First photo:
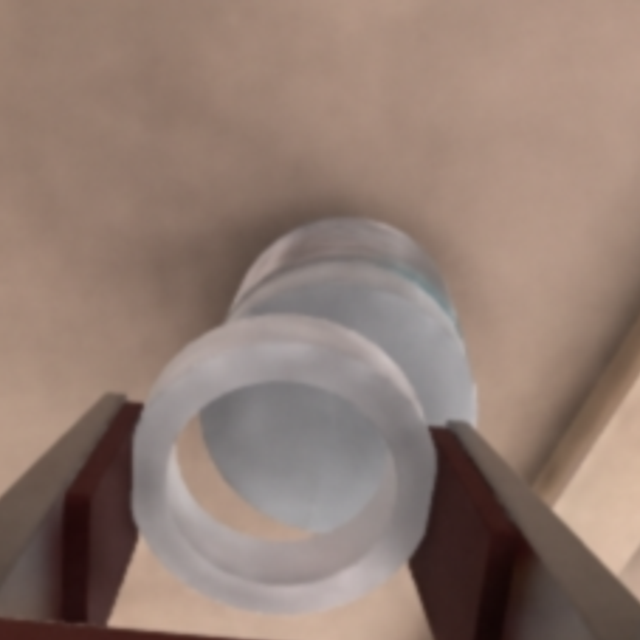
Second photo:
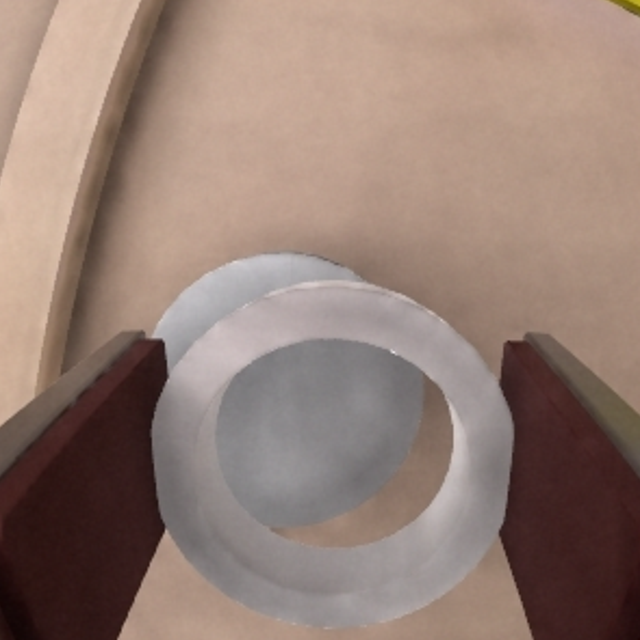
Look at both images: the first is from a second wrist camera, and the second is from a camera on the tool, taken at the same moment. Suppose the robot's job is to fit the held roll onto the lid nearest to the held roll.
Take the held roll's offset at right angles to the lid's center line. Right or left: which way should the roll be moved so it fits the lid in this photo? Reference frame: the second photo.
left

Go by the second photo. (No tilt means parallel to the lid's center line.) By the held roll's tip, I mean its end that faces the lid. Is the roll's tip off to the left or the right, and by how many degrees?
The right, 4°

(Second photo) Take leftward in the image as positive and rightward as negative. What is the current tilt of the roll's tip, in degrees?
-4°

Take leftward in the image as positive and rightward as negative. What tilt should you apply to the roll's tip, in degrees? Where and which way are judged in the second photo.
4°

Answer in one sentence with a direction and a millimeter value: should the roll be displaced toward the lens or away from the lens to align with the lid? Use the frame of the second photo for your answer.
It should be displaced 1.5 mm toward the lens.

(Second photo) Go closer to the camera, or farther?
Closer.
